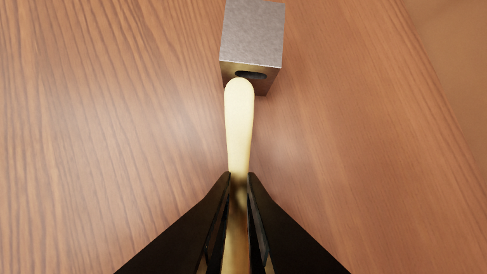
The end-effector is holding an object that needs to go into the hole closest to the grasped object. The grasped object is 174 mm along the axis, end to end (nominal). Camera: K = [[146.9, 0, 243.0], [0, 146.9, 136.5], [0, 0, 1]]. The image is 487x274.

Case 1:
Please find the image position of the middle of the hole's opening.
(250, 75)

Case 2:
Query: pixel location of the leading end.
(239, 78)

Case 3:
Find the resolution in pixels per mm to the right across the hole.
1.4

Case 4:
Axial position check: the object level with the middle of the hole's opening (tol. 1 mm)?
Yes

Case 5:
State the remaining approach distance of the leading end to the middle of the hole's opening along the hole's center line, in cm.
0.0 cm

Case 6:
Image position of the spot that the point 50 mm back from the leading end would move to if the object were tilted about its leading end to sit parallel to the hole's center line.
(232, 144)

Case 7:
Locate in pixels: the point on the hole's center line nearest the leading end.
(250, 75)

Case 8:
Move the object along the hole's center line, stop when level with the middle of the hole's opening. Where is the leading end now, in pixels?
(239, 77)

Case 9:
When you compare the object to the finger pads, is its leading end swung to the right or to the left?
Left

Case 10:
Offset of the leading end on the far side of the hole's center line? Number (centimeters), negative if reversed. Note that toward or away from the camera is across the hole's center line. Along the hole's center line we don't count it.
0.6

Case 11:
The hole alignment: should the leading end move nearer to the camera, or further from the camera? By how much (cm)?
Nearer, 0.6 cm

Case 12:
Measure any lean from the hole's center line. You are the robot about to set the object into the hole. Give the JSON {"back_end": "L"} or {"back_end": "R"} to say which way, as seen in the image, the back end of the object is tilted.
{"back_end": "R"}

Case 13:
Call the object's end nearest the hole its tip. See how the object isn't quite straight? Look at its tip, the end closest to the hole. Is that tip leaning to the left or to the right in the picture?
Left
